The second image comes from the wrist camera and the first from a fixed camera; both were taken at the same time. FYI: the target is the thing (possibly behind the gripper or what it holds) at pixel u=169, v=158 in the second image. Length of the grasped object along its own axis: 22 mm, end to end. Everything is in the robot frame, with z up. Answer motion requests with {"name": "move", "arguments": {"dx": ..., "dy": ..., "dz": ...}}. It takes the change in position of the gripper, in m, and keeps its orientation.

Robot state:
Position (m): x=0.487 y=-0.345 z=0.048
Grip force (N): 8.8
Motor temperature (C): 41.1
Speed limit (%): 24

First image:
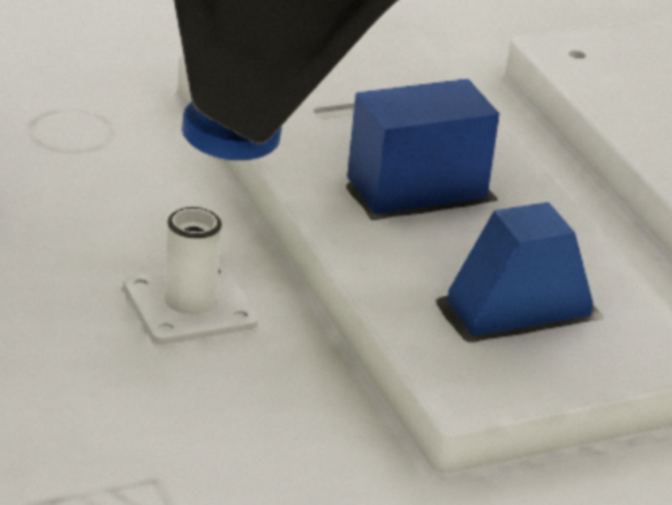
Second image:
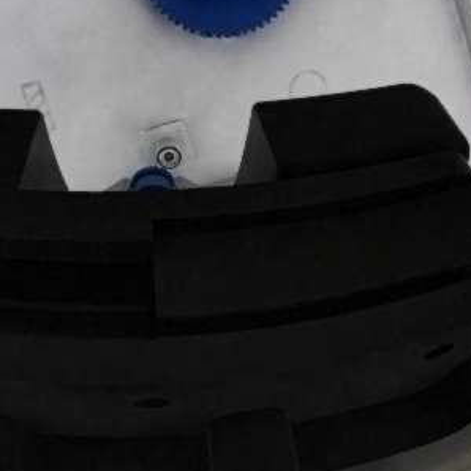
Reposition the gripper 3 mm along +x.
{"name": "move", "arguments": {"dx": 0.003, "dy": 0.000, "dz": 0.000}}
